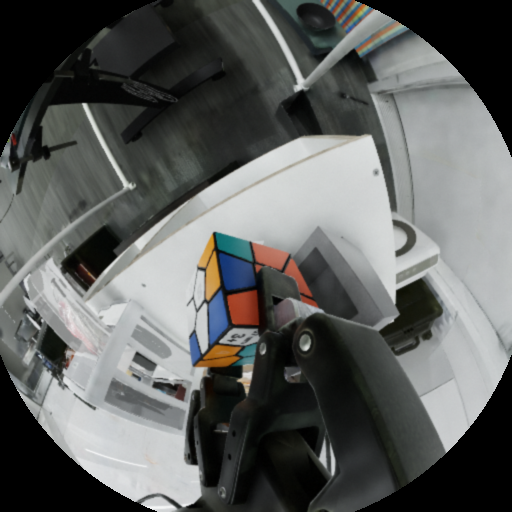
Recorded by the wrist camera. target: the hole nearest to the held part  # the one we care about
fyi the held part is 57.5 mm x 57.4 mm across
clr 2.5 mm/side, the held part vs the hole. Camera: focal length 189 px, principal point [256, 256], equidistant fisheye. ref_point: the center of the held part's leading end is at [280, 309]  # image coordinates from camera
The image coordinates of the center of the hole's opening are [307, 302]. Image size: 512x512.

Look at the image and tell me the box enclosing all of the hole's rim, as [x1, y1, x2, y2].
[273, 246, 359, 355]

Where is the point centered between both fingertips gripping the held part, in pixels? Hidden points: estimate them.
[247, 301]

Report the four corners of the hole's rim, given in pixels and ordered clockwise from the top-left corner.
[315, 246], [359, 312], [297, 355], [273, 294]

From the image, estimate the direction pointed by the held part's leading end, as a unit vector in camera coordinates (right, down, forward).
[0.83, 0.21, 0.52]

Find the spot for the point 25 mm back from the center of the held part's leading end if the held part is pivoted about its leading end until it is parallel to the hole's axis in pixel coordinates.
[250, 307]

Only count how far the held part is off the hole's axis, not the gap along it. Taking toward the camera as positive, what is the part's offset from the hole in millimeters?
-3 mm

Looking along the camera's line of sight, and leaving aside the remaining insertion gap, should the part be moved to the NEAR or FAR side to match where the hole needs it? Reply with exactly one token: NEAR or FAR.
NEAR

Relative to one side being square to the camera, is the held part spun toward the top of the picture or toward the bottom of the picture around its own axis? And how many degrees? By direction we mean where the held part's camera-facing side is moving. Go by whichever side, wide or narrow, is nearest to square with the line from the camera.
34.4° up

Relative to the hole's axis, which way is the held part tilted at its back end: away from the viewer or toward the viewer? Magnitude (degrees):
0.1° away

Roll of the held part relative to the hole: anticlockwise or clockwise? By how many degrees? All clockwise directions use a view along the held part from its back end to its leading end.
0.3° clockwise

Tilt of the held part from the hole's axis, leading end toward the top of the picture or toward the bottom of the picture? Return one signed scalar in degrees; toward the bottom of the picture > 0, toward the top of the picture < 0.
0.2

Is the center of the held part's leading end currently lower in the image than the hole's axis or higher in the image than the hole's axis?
lower
